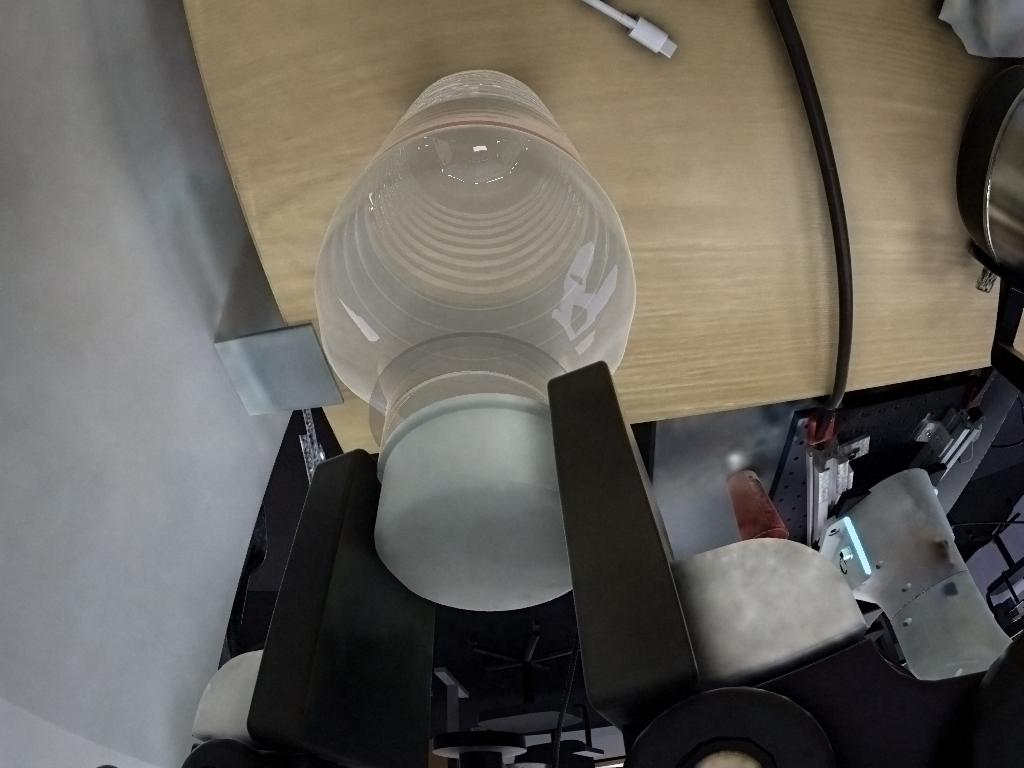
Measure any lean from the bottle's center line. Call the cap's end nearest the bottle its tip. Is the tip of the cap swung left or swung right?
It's swung right.

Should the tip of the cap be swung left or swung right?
It should be swung left.

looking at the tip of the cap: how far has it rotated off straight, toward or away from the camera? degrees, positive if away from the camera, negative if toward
+5°

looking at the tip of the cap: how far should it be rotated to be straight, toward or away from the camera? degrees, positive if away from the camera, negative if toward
-5°

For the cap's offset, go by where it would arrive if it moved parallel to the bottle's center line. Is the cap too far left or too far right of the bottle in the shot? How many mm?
Right, 2 mm

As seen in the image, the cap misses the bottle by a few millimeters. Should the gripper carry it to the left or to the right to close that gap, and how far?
To the left, 2 mm

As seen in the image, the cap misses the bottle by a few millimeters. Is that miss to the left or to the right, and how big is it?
To the right, 2 mm
